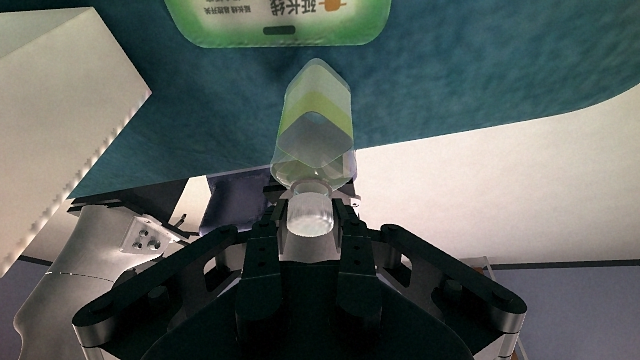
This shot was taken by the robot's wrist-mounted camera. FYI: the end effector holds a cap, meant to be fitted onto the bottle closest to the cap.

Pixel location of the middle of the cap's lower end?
x=310, y=205
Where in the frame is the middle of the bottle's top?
x=311, y=191
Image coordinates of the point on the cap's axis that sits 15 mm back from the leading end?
x=310, y=223
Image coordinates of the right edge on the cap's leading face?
x=332, y=205
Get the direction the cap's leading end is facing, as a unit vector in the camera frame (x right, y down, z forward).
[-0.03, -0.77, 0.64]
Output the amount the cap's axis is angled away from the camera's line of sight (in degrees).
57°
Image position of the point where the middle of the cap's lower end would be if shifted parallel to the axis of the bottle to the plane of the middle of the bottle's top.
x=311, y=191
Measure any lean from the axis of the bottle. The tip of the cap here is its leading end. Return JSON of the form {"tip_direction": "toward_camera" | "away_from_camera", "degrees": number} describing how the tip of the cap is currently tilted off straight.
{"tip_direction": "away_from_camera", "degrees": 4}
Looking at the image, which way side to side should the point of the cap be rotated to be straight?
Right
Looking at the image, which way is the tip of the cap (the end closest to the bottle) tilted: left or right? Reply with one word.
left
